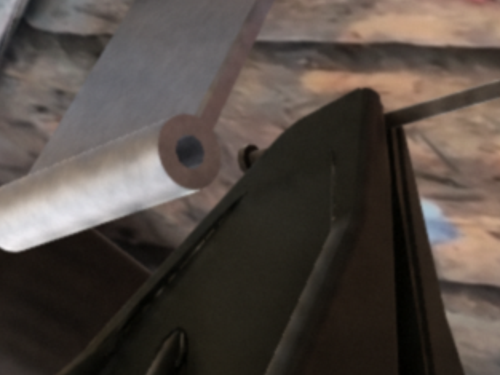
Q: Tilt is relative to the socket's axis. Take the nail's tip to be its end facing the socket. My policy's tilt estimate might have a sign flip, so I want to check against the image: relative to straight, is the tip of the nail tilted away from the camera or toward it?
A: The tip is tilted toward the camera.
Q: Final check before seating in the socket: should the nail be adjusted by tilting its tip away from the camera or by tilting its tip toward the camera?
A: It should be adjusted by tilting its tip 10° away from the camera.
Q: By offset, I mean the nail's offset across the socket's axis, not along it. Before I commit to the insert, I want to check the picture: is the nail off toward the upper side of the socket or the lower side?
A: It's off toward the lower side in the picture.
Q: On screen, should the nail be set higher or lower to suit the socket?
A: higher
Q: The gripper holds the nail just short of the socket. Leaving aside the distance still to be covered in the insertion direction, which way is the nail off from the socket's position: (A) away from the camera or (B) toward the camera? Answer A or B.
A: B
